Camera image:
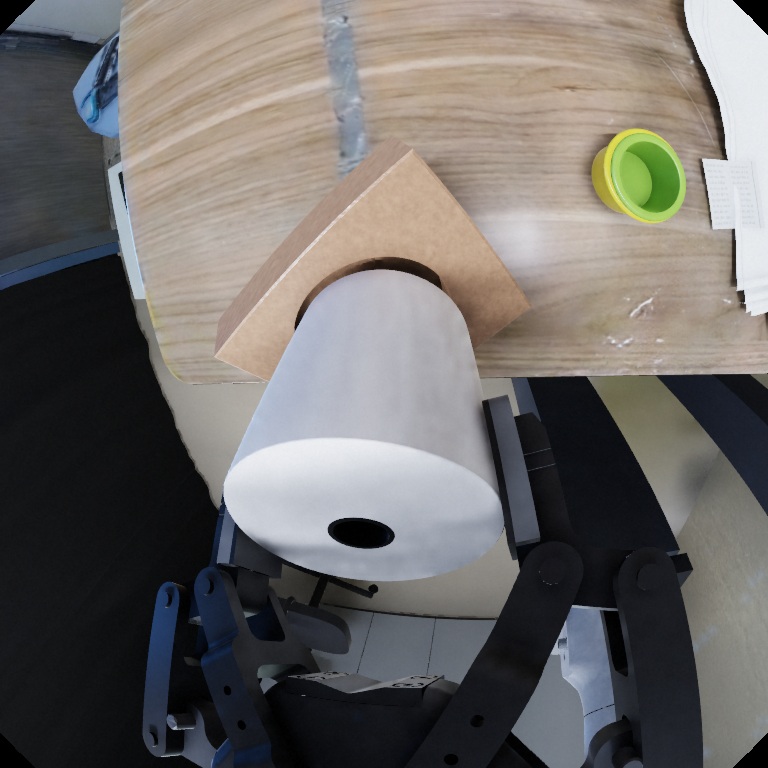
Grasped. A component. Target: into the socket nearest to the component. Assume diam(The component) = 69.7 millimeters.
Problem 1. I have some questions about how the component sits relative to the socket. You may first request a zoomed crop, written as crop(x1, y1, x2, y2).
crop(190, 200, 580, 590)
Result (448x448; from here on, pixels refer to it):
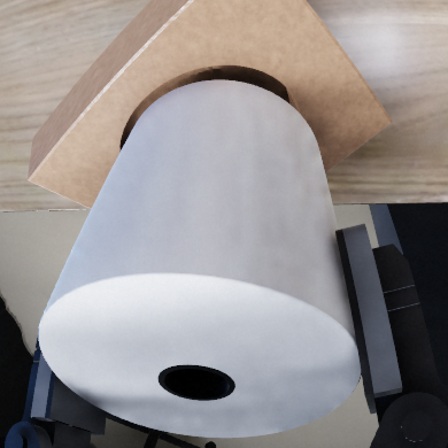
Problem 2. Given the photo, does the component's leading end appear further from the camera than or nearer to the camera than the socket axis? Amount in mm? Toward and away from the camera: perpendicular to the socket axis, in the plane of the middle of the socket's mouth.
0 mm
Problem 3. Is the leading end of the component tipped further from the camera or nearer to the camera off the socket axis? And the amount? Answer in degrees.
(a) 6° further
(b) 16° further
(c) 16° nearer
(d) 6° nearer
b
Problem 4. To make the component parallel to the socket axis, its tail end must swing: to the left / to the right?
Right
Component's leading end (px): (222, 172)
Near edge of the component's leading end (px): (197, 81)
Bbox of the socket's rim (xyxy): [119, 65, 301, 210]
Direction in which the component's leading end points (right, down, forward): [0.07, -0.62, 0.78]
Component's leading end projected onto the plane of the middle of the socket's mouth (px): (213, 148)
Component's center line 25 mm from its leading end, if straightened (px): (241, 226)
